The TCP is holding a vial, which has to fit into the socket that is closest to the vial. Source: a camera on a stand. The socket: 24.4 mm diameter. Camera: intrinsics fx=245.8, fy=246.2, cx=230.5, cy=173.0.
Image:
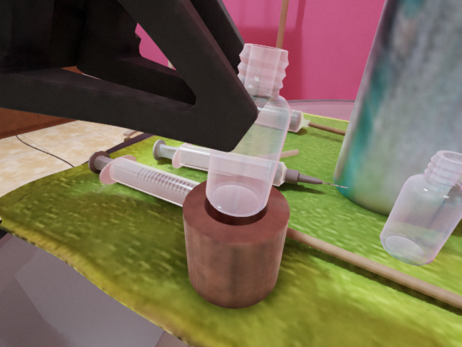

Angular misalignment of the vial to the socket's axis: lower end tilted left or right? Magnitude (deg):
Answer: left, 7°
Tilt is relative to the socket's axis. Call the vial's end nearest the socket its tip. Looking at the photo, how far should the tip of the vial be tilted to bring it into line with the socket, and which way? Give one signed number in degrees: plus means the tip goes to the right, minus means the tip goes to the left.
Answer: 7°
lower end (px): [235, 198]
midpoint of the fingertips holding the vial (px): [254, 120]
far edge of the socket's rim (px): [237, 185]
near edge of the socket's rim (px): [235, 225]
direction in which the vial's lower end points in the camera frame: [-0.15, 0.84, 0.52]
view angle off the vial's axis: 53°
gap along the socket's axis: 1.6 mm
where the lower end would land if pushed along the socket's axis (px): [235, 201]
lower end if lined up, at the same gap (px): [236, 199]
